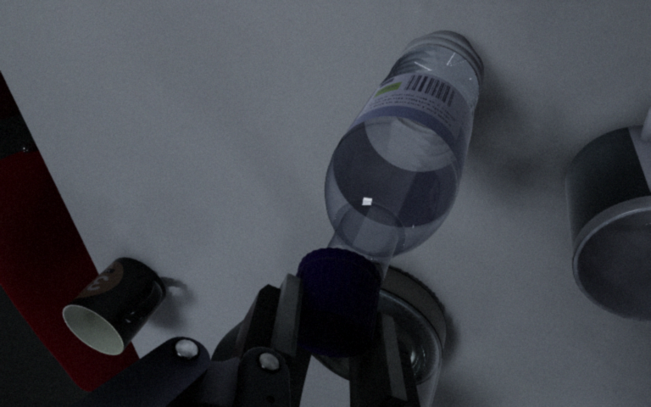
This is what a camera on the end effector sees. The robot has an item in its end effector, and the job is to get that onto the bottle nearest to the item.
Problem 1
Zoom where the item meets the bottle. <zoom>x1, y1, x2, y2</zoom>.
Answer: <zoom>210, 150, 450, 390</zoom>
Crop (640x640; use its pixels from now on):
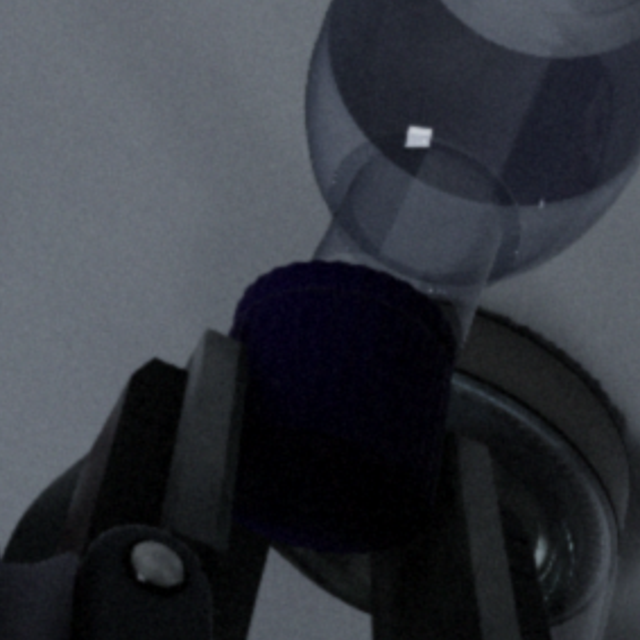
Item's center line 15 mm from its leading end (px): (325, 425)
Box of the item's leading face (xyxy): [237, 256, 457, 395]
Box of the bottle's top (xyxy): [326, 138, 521, 298]
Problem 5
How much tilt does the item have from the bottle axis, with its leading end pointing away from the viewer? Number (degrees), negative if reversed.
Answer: -7
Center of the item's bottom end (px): (346, 329)
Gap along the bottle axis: 32 mm
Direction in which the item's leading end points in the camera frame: [0.20, -0.70, 0.69]
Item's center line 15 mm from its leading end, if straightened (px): (308, 410)
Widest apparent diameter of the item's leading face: 224 px
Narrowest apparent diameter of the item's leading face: 131 px
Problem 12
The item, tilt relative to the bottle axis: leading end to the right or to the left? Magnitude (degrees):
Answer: 10° left
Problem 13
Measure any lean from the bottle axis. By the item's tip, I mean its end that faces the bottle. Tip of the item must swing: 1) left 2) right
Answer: 2
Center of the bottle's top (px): (421, 221)
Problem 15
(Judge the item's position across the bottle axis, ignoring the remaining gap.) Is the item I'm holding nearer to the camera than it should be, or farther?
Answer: It's nearer than it should be.
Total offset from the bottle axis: 6 mm
